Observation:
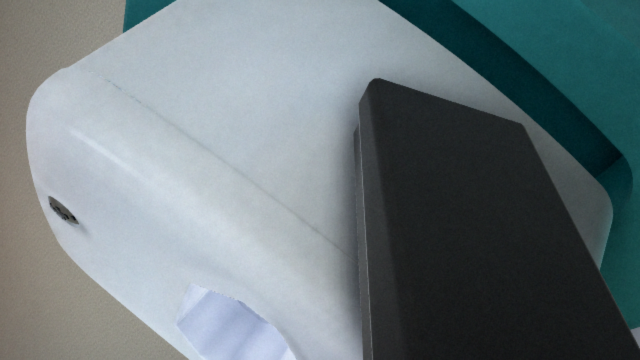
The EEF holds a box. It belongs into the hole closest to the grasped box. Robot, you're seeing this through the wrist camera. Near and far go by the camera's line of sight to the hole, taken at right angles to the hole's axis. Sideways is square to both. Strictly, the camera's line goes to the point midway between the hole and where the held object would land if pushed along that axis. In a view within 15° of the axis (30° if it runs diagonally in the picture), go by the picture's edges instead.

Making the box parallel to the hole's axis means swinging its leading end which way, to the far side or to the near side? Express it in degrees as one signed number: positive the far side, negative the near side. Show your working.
Leading end at (377, 150)
30 mm back along its center line: (294, 261)
If it were straight, that would be at (293, 253)
The difference has a component of 5.8 px to the far side
At about 2.97 px/mm, that's 5.8 / 2.97 = 2.0 mm
Its rear end leans asin(2.0 / 30) = 4° that way, so its leading end points to the near side
=> 4
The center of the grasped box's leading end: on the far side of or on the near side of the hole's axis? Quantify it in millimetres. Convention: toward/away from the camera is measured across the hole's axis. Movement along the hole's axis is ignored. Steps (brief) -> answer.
Leading end at (377, 150), hole at (391, 133)
Gap along the axis ≈ 5.4 mm
Pushed straight in, it lands at (389, 135)
Its miss has a component of 2.9 px to the far side
Scale that way ≈ 3.55 px/mm
Offset = 2.9 / 3.55 = 0.8 mm
=> 0.8 mm to the far side
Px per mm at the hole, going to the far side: 3.6
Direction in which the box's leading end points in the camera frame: [0.52, -0.65, 0.55]
